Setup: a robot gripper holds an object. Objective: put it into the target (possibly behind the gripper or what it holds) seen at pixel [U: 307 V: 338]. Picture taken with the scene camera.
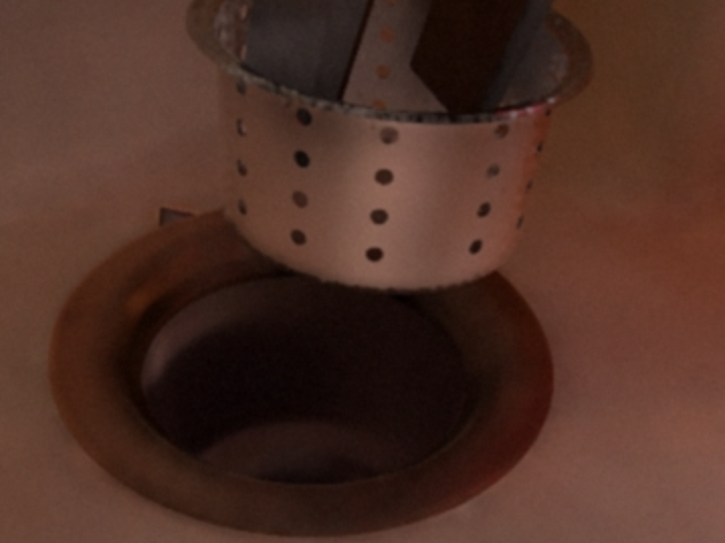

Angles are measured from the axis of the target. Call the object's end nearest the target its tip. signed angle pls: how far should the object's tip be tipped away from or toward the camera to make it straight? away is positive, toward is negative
+4.7°

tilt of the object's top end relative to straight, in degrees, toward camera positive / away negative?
-4.7°

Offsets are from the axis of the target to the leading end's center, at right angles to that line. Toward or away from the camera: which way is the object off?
Away from the camera

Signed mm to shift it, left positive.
12 mm

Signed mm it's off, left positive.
-12 mm

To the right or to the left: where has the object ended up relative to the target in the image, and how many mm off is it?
To the right, 12 mm
